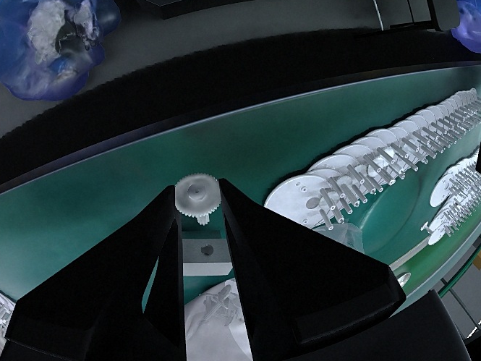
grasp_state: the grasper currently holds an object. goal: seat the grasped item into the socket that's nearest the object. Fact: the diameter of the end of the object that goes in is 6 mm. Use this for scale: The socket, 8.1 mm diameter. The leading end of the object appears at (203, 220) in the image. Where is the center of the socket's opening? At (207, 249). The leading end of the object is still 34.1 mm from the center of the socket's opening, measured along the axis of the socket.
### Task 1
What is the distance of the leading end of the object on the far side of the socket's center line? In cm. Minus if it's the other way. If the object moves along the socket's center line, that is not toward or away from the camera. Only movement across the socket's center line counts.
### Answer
0.21

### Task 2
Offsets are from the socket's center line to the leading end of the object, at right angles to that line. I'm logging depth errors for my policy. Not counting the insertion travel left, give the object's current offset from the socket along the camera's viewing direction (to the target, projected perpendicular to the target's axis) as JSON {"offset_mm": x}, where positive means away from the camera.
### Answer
{"offset_mm": 2.1}

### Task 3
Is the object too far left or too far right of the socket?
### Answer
left

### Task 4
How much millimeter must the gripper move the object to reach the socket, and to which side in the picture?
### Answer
5.2 mm to the right

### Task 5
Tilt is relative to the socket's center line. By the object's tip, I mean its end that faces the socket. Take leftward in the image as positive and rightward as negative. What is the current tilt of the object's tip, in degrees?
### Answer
-9°

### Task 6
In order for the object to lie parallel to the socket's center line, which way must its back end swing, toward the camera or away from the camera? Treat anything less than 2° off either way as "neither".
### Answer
Away

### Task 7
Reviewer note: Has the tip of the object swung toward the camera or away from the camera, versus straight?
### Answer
The tip has swung 5° away from the camera.

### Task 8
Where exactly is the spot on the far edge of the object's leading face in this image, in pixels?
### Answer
(204, 214)

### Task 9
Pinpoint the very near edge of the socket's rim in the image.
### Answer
(206, 255)

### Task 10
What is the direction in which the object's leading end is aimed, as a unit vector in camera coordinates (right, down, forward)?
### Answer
[0.08, 0.63, 0.77]

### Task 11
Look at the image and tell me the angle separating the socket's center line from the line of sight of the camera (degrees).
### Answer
22°

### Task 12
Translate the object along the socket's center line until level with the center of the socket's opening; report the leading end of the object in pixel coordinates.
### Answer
(199, 245)

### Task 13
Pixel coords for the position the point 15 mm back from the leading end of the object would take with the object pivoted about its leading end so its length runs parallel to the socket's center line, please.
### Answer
(205, 204)

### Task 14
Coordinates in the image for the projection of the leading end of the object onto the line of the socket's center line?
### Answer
(213, 225)
